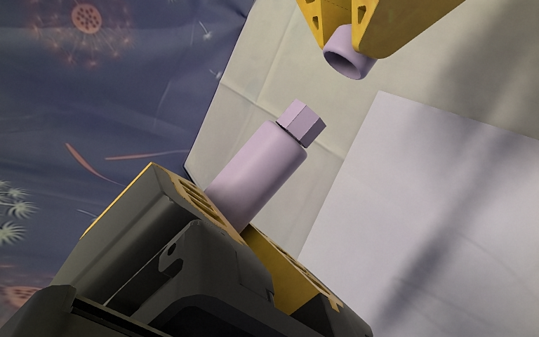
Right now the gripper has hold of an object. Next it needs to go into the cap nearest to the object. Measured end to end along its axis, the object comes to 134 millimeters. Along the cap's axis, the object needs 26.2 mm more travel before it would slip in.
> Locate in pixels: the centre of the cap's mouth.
(342, 65)
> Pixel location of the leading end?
(310, 112)
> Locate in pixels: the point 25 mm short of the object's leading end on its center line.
(267, 161)
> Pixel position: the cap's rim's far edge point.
(338, 71)
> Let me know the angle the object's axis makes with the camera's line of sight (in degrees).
81
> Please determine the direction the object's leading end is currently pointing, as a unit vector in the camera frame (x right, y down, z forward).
[0.66, -0.75, -0.04]
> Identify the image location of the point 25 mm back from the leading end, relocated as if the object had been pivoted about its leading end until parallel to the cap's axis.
(272, 165)
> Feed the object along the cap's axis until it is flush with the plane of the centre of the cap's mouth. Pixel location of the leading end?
(349, 57)
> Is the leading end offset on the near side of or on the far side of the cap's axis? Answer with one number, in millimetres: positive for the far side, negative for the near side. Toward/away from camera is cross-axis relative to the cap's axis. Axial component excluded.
-12
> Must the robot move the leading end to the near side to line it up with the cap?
No
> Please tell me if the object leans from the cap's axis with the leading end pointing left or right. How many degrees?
6° right
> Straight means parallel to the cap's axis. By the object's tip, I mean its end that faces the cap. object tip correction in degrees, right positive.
-6
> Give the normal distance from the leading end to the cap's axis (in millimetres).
12
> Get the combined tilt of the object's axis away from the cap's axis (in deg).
6
